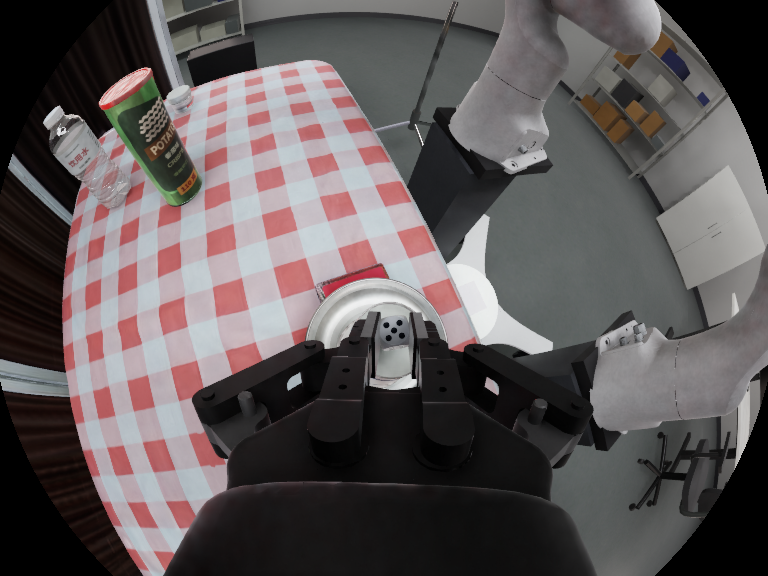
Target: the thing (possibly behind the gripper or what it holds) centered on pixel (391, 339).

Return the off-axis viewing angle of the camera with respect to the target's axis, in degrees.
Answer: 14
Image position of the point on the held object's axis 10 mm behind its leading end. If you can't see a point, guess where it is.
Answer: (394, 332)
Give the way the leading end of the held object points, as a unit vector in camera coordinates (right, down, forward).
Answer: [0.04, 0.34, 0.94]
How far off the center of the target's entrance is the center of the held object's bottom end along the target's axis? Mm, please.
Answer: Unclear when looking along the axis: roughly 10 to 29 mm. A look from the side would settle it.
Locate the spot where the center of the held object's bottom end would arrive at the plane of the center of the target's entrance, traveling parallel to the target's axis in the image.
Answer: (390, 338)
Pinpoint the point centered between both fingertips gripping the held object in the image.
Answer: (394, 332)
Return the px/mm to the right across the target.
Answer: 1.5
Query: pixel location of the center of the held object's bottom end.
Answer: (394, 335)
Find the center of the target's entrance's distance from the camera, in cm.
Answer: 18.2 cm
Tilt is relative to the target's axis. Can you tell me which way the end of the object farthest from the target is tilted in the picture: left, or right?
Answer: Left
